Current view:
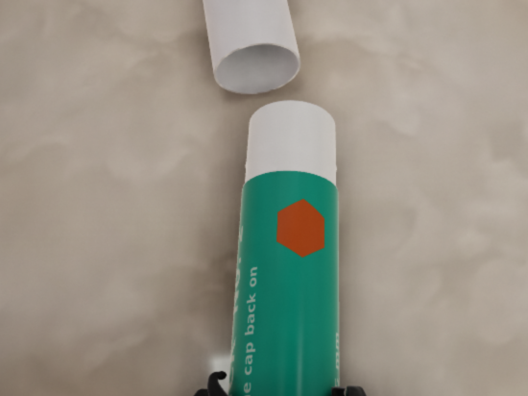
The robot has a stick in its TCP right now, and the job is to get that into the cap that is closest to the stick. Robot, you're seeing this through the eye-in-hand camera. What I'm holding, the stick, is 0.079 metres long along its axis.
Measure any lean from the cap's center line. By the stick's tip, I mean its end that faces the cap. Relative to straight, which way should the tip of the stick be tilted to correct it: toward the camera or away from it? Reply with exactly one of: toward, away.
toward
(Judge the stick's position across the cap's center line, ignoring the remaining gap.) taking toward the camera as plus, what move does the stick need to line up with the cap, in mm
-3.2 mm
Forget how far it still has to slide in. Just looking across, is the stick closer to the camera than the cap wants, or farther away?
closer
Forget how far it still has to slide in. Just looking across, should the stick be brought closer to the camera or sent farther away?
farther away
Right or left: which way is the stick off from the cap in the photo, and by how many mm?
Right, 5.1 mm
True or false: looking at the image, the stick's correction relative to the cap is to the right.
False
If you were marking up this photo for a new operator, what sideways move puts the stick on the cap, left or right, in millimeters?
Left, 5.1 mm
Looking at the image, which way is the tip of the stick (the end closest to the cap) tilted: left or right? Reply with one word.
right
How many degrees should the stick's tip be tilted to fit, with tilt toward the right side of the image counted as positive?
-11.3°
